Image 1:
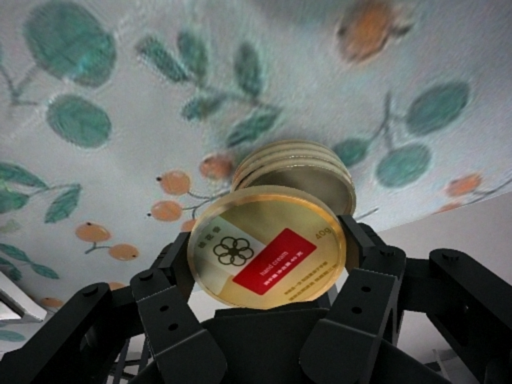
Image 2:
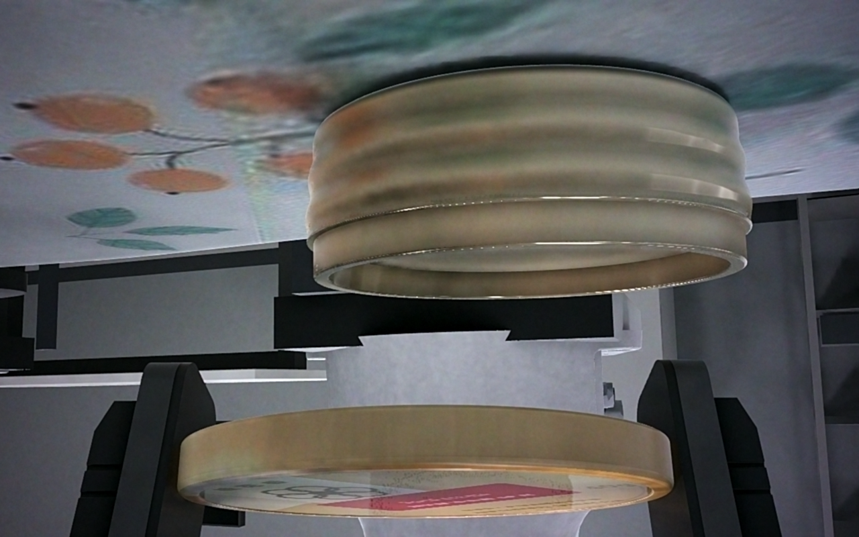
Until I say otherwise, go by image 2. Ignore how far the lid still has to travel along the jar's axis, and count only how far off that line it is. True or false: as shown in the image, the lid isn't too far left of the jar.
False

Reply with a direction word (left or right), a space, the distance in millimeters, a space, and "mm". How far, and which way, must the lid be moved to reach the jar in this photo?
right 17.0 mm

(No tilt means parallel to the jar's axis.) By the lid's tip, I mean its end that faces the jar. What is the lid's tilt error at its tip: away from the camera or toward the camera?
The tip is off by 12.8° away from the camera.

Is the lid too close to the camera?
Yes.

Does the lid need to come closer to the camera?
No.

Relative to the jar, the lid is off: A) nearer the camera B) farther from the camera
A
